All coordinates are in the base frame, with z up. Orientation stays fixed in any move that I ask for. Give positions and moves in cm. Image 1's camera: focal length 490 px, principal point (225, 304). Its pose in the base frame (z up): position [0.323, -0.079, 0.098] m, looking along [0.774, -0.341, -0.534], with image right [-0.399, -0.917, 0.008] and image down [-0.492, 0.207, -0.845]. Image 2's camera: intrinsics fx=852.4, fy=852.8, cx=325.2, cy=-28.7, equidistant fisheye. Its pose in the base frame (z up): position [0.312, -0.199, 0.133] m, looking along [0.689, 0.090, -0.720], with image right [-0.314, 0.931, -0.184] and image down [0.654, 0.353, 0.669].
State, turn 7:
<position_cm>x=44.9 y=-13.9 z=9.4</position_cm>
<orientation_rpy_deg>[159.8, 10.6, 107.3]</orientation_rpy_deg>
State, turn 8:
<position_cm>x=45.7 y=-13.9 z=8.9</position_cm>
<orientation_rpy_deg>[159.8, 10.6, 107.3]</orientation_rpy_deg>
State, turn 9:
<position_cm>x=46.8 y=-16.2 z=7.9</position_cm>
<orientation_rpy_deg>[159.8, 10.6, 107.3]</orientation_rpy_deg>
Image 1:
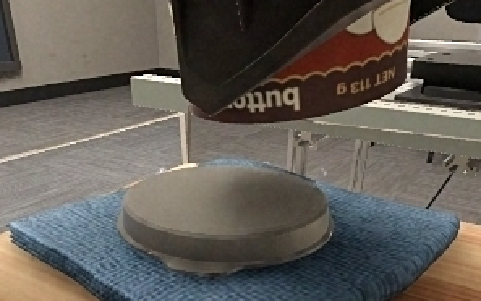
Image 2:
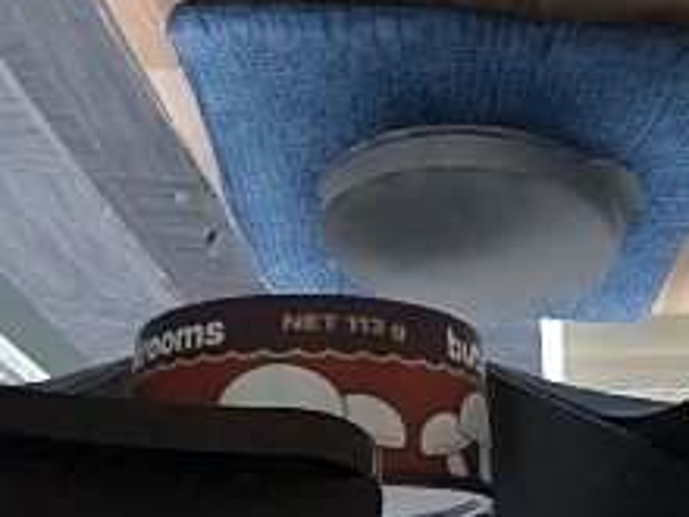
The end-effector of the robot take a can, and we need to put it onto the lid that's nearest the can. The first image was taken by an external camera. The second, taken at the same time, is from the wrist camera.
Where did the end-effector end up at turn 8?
x=45.7 y=-13.9 z=8.9
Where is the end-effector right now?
x=46.8 y=-16.2 z=7.9
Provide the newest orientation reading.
[159.8, 10.6, 107.3]
